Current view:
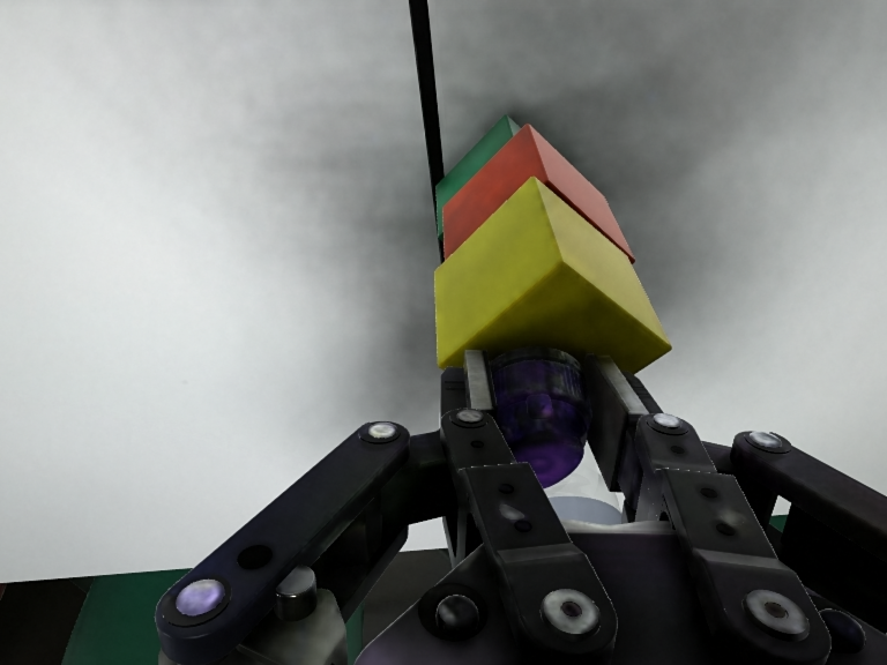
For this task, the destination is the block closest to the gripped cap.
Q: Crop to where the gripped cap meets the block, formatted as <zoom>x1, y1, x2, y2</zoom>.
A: <zoom>330, 150, 750, 570</zoom>
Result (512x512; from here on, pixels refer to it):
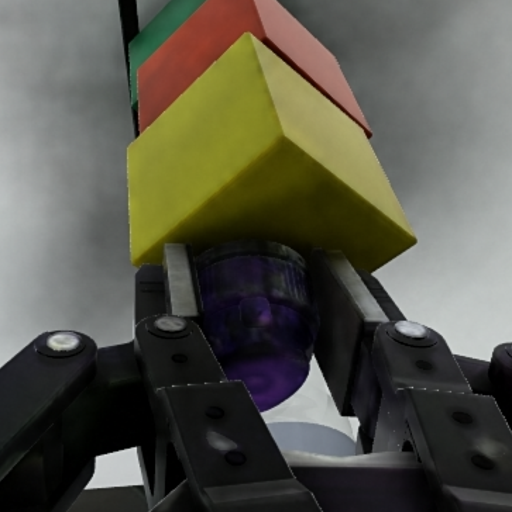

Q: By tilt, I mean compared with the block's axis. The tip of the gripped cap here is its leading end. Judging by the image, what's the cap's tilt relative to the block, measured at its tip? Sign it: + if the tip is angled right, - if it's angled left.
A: 3.2°

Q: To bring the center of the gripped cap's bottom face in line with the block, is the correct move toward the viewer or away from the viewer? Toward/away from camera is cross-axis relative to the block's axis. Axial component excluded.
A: Toward

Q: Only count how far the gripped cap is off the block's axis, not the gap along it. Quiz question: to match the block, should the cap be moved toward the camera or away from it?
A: Toward it
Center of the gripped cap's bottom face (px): (245, 283)
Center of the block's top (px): (274, 254)
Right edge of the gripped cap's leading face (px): (310, 272)
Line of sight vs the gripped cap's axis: 48.9 degrees
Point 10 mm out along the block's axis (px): (282, 285)
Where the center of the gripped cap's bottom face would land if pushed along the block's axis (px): (244, 278)
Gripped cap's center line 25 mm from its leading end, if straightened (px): (262, 367)
